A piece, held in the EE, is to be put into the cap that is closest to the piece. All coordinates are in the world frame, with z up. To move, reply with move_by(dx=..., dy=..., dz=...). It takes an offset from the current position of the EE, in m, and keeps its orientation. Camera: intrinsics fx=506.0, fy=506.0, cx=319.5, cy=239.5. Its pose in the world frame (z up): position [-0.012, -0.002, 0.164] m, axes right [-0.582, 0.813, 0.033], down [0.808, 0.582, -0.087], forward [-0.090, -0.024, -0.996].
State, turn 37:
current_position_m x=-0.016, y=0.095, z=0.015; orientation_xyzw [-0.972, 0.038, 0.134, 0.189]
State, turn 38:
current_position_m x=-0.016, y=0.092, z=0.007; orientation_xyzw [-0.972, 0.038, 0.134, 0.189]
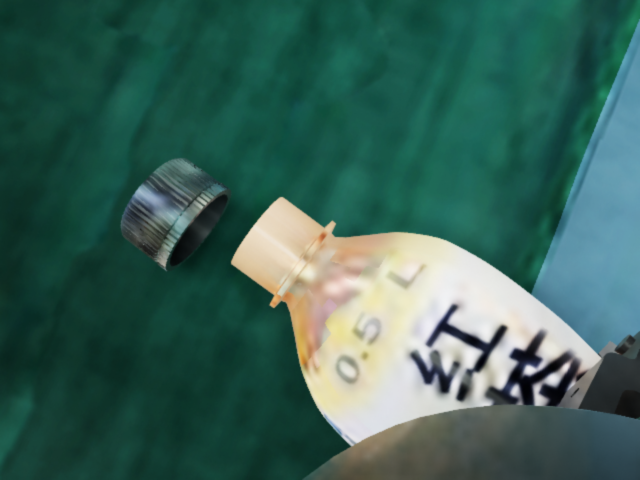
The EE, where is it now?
x=-0.016, y=0.092, z=0.007
